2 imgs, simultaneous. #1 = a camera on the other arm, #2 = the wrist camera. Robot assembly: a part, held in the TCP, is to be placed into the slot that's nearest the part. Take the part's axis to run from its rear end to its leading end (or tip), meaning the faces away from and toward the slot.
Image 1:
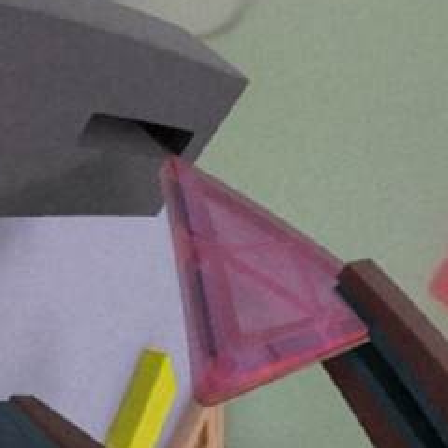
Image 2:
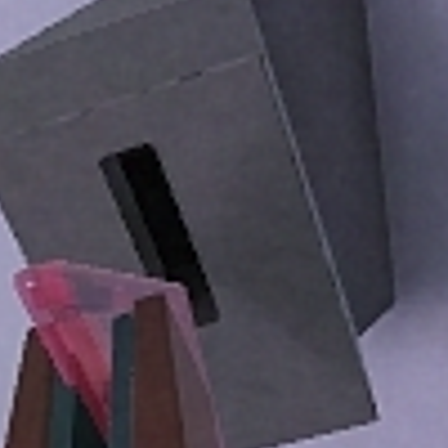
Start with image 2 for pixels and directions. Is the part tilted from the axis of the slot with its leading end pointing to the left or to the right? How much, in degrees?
3° right

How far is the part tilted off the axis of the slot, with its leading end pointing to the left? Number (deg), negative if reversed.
-3
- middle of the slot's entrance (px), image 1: (140, 138)
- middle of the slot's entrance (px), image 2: (162, 243)
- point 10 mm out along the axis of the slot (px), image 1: (169, 166)
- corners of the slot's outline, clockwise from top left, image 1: (93, 111), (196, 132), (177, 160), (73, 147)
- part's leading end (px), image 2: (167, 291)
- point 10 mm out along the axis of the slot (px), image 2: (166, 280)
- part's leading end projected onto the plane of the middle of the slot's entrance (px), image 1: (136, 135)
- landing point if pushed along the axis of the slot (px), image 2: (163, 253)
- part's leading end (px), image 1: (165, 163)

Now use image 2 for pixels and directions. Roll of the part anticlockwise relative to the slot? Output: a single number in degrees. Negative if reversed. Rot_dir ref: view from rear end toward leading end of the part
1
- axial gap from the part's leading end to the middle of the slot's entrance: 9.9 mm
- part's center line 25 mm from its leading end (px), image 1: (247, 241)
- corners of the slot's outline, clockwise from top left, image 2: (96, 158), (152, 141), (223, 320), (171, 334)

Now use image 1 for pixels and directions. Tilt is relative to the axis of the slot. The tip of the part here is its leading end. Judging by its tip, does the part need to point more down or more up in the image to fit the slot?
up

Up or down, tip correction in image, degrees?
Up 3°
